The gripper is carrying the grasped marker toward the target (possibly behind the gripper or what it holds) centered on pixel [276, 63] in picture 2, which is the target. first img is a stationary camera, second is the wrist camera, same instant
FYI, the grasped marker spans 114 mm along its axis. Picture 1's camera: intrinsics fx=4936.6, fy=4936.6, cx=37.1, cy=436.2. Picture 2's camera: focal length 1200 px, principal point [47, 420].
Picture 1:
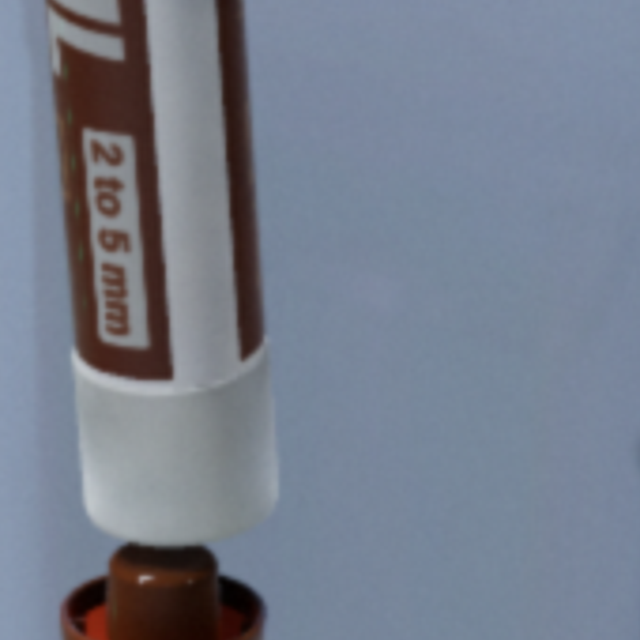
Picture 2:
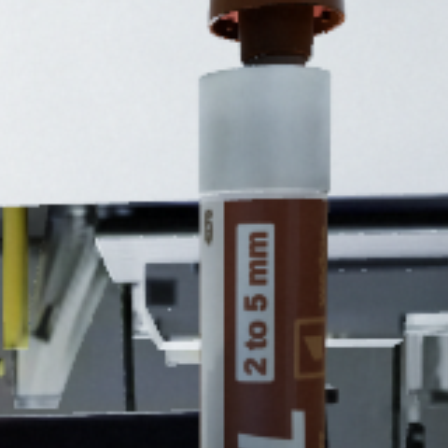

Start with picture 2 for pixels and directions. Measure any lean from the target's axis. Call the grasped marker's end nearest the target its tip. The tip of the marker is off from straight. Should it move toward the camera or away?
away
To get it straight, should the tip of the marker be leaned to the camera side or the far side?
Lean it 5° to the far side.
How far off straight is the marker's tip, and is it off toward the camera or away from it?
5°, toward the camera
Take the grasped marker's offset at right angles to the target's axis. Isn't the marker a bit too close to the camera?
Yes
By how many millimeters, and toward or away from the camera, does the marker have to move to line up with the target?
5.7 mm away from the camera.
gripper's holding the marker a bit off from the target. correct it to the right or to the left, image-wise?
to the right
